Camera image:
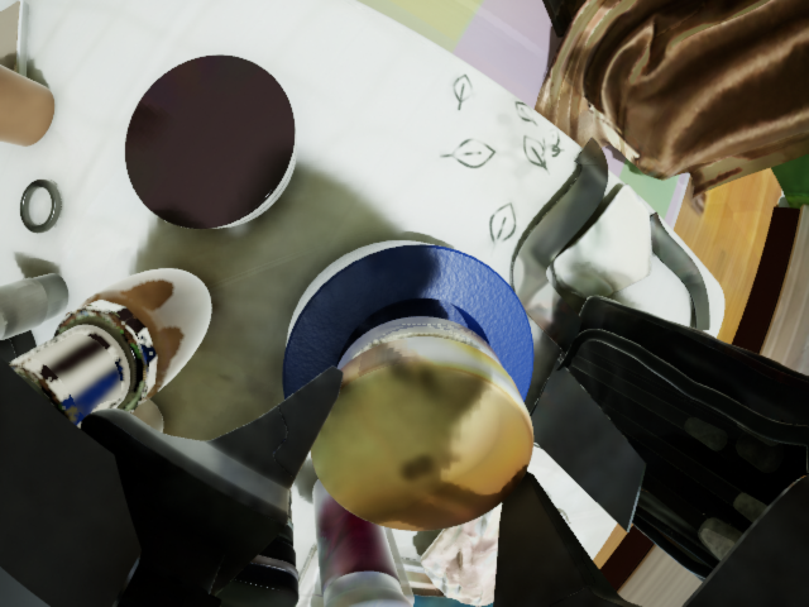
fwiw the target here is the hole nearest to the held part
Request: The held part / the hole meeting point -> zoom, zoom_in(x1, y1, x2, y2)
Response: zoom_in(250, 200, 590, 540)
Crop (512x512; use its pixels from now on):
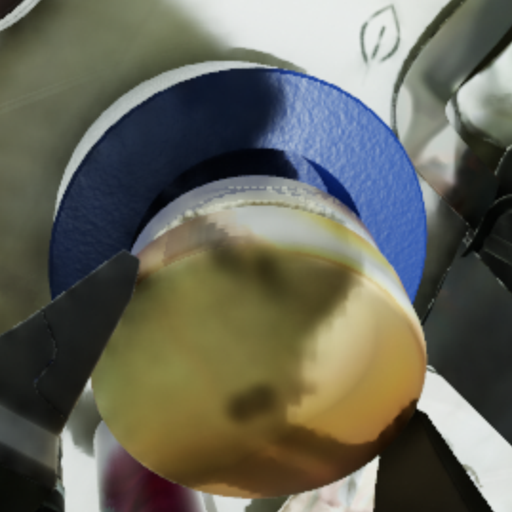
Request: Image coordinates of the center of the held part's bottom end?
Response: [255, 297]
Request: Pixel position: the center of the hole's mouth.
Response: [252, 270]
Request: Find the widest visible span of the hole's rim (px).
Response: 246 px
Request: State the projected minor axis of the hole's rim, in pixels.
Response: 219 px
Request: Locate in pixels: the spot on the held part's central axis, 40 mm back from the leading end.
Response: [260, 398]
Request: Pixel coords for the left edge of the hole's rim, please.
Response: [127, 280]
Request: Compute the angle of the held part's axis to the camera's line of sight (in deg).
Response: 31 degrees
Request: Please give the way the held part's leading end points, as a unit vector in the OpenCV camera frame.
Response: [0.00, -0.31, 0.95]
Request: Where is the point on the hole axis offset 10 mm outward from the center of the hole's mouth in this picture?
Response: [262, 283]
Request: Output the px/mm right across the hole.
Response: 3.4
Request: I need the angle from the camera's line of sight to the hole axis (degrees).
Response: 27 degrees
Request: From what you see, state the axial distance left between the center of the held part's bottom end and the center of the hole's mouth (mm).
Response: 18.7 mm
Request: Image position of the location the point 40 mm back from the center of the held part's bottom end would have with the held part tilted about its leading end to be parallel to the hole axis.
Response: [307, 376]
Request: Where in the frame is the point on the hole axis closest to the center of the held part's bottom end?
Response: [271, 296]
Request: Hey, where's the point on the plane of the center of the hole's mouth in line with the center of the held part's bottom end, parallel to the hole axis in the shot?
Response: [237, 271]
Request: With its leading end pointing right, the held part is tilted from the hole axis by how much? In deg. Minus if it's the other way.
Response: 13
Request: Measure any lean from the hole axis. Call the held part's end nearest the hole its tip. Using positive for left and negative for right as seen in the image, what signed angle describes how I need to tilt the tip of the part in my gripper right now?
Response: 13°
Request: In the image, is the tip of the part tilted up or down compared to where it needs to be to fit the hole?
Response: up
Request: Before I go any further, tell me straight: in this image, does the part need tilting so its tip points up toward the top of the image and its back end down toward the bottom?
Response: No
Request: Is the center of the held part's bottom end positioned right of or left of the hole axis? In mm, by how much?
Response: left, 4.3 mm
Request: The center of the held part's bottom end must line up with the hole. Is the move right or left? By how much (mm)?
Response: right, 4.3 mm
